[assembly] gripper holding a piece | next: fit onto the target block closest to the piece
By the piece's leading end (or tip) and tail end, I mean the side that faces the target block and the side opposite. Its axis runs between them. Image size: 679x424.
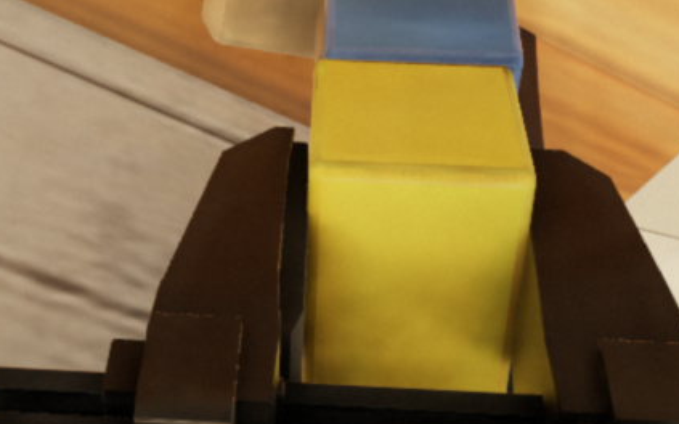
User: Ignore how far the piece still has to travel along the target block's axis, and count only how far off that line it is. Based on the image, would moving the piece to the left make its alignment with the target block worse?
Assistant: Yes
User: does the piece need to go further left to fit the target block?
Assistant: no
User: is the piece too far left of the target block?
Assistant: yes
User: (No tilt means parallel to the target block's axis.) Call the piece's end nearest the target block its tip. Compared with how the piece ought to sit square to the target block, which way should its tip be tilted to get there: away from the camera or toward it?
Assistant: Toward it
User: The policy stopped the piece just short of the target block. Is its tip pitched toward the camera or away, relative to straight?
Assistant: Its tip is pitched away from the camera.
